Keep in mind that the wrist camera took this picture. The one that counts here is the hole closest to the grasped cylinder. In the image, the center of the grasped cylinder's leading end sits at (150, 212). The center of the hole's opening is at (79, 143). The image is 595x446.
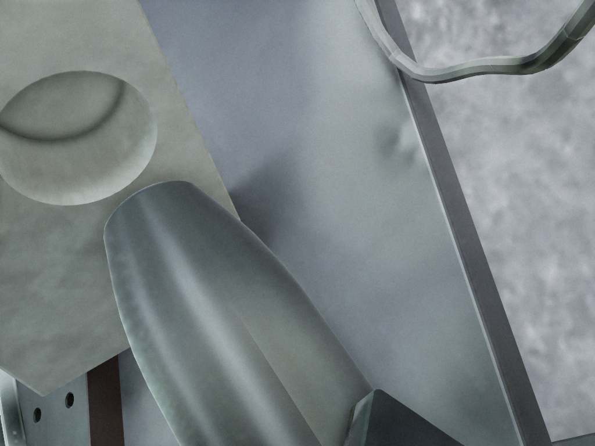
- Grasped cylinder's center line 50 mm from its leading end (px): (261, 389)
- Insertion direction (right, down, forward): [-0.47, -0.65, 0.60]
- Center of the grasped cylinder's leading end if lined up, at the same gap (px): (102, 194)
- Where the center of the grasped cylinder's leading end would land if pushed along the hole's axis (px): (125, 162)

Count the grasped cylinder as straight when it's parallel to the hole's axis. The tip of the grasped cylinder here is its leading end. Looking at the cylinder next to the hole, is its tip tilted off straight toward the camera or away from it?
Its tip is tilted off toward the camera.

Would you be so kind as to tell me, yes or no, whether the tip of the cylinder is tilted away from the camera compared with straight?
No

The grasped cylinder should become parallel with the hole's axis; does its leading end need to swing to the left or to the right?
Right

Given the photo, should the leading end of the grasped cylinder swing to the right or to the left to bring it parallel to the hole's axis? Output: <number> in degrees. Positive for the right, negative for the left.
5

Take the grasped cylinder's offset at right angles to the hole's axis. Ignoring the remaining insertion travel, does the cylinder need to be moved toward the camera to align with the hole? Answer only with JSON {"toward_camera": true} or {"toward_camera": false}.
{"toward_camera": true}

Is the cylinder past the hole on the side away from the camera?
Yes
